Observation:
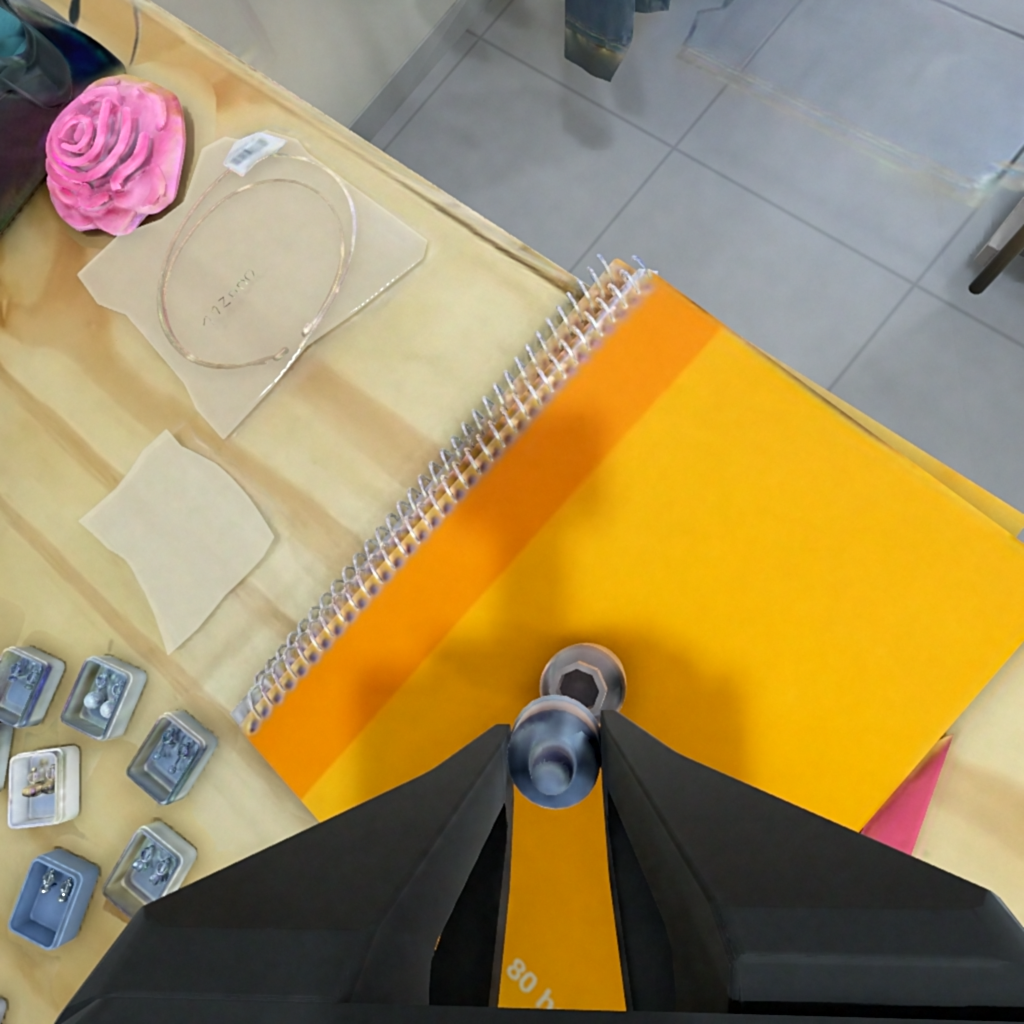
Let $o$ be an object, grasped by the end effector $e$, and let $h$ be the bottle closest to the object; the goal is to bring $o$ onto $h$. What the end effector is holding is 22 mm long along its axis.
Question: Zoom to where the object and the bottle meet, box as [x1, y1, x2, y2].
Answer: [440, 620, 670, 850]
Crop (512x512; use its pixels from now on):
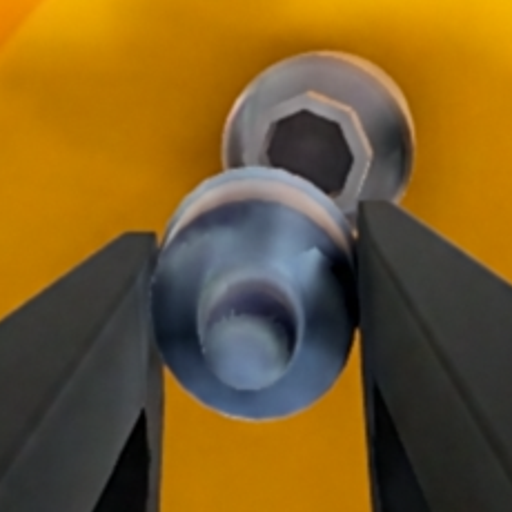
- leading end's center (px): (261, 273)
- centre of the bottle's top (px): (305, 158)
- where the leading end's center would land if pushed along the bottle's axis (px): (294, 228)

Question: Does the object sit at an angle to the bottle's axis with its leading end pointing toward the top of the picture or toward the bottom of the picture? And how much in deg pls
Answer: up, 4°

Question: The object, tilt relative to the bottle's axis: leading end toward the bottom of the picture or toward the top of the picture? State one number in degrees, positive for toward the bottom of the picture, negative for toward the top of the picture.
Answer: -4

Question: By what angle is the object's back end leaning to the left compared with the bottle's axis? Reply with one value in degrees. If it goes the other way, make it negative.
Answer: -5

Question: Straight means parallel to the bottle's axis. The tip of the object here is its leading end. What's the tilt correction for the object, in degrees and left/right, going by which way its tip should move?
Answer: 5° right

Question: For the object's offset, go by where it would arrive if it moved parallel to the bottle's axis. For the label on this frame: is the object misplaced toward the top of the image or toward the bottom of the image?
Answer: Bottom
